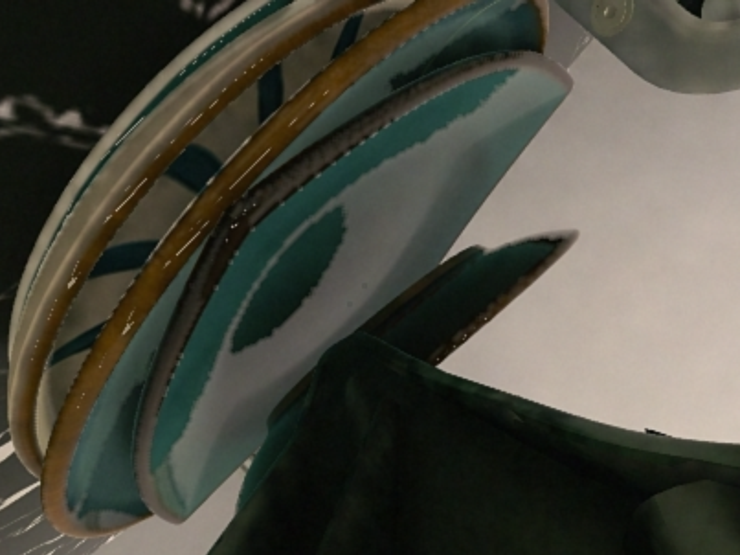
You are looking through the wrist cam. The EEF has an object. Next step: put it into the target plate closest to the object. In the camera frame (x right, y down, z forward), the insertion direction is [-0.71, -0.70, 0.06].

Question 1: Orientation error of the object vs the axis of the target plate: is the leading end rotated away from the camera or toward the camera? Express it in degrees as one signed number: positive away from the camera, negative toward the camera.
-1

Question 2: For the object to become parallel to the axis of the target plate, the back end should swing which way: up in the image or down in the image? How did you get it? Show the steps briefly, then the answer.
Leading end at [376, 336]
10 mm back along its center line: [391, 355]
If it were straight, that would be at [393, 353]
The difference has a component of 2.3 px down in the image
At about 2.47 px/mm, that's 2.3 / 2.47 = 0.9 mm
Its back end leans asin(0.9 / 10) = 5° that way, so its leading end points up in the image
Answer: Up
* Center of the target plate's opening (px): [374, 281]
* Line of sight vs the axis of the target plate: 78°
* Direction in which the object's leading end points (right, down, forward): [-0.64, -0.77, 0.04]
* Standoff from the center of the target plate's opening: 14.9 mm
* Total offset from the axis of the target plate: 15.8 mm
